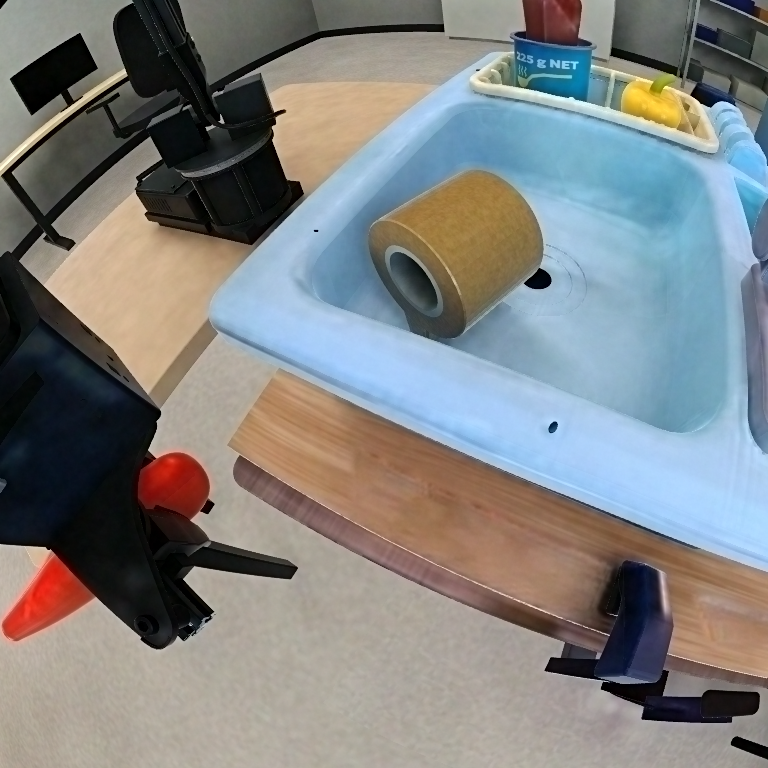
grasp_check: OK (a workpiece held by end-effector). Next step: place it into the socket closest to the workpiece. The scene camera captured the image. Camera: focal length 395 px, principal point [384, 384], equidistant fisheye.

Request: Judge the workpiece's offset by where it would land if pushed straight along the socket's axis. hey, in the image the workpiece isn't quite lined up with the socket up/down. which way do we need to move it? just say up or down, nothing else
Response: up

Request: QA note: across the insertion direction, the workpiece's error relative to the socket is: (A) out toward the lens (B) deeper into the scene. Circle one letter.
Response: B

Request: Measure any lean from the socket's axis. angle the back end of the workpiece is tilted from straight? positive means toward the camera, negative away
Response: +25°

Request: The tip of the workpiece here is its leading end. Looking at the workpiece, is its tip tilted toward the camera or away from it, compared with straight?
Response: away
